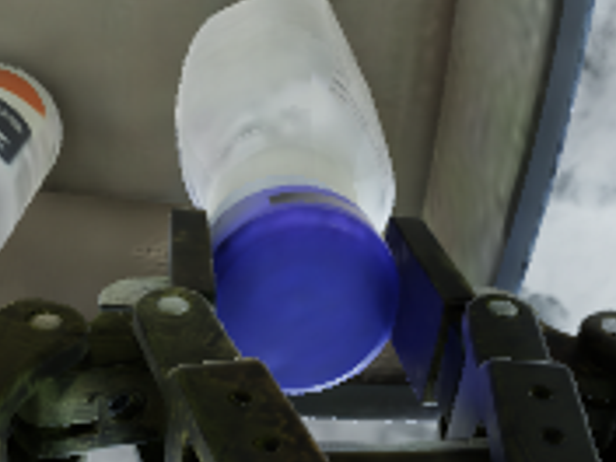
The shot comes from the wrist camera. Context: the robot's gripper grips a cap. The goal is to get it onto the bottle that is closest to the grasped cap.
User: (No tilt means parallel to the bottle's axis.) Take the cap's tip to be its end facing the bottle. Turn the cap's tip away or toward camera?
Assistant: toward
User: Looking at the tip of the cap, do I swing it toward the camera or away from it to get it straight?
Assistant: Toward
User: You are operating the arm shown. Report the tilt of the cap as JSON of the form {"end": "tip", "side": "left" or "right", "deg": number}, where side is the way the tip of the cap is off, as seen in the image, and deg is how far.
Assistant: {"end": "tip", "side": "left", "deg": 8}
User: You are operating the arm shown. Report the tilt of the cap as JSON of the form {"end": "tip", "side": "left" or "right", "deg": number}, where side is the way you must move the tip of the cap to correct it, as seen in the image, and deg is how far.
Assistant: {"end": "tip", "side": "right", "deg": 8}
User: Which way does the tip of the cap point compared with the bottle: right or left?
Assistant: Left
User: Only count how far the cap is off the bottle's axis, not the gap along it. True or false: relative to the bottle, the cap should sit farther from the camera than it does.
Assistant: True
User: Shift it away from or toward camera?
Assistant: Away
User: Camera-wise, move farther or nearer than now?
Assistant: Farther
